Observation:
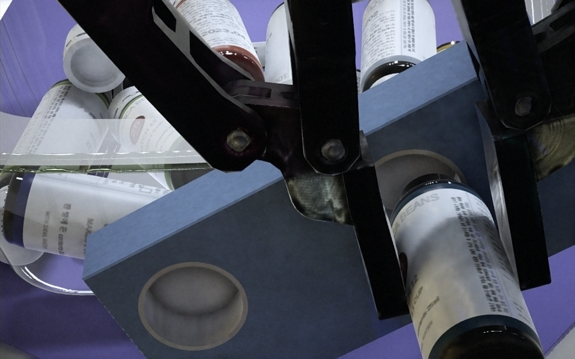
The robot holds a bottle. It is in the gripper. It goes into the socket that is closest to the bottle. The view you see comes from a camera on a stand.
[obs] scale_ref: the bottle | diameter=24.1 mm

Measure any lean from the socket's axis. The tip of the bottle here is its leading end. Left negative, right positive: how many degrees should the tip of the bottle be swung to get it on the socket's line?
4°

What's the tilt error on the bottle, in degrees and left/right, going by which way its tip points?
4° left

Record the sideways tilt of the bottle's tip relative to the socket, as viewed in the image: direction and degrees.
Left, 4°

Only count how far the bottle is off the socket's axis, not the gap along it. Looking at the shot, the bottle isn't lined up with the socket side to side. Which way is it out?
Right

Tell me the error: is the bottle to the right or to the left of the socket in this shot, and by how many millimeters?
To the right, 5 millimeters
